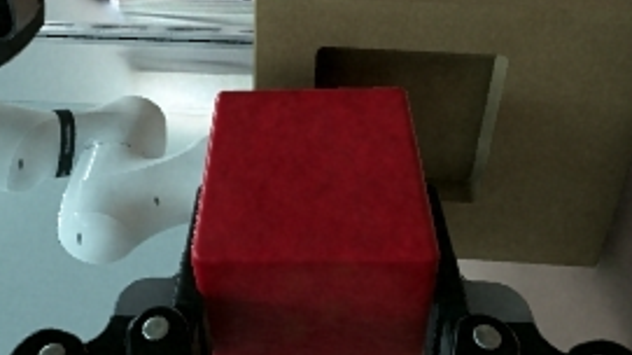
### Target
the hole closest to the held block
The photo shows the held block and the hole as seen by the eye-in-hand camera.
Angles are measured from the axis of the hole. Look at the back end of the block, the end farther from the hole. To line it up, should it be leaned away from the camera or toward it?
Toward it
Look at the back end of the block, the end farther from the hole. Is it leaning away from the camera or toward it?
Away
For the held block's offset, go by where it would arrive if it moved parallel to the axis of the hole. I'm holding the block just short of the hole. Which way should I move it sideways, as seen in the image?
Right.
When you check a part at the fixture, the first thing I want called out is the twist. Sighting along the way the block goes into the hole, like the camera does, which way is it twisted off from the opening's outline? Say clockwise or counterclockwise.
counterclockwise
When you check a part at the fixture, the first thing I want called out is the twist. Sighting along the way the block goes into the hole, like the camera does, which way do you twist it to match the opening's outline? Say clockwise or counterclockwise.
clockwise
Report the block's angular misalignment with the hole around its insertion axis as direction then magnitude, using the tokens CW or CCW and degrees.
CCW 4
